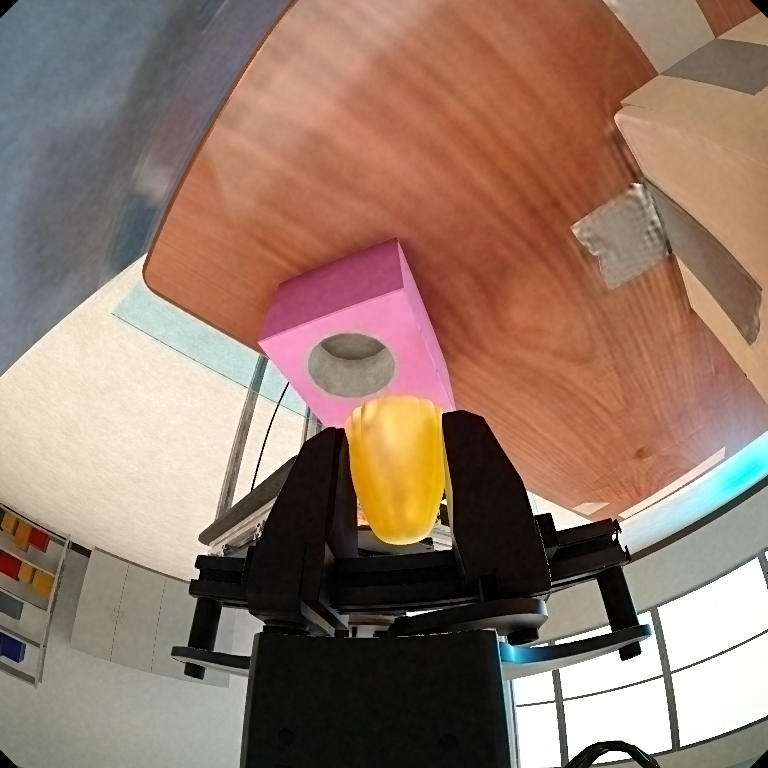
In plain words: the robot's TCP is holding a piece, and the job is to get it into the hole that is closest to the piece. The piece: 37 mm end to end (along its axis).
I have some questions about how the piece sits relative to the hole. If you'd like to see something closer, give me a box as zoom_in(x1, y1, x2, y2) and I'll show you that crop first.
zoom_in(240, 240, 620, 620)
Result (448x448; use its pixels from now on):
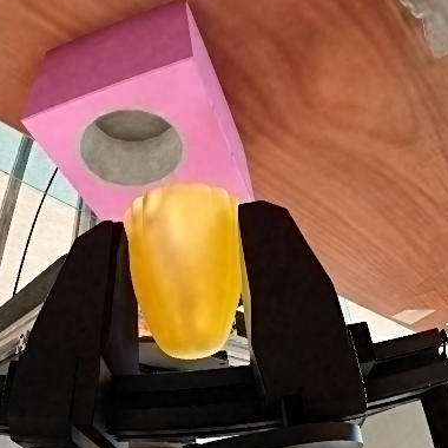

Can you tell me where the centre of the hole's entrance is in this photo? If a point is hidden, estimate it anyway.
[130, 151]

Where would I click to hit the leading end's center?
[182, 216]

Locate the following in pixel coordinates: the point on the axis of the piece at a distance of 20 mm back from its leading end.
[187, 287]

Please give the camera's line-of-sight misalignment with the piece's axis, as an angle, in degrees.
57

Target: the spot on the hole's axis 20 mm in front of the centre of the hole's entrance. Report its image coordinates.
[127, 200]

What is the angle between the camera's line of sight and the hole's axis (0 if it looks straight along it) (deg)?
43

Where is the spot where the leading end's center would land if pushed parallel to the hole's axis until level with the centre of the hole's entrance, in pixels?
[178, 142]

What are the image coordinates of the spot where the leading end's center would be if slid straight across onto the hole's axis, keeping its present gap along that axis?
[126, 224]

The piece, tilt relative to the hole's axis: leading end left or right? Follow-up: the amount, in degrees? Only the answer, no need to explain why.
1° left

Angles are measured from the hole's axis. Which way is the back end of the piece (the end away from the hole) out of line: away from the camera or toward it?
Away from the camera

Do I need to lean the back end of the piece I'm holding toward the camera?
Yes.

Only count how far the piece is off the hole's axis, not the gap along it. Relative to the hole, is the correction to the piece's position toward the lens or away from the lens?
Away from the lens

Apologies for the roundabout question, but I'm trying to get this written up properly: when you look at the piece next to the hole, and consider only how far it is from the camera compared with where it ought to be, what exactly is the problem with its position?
It's too close to the camera

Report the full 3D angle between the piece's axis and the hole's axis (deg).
5
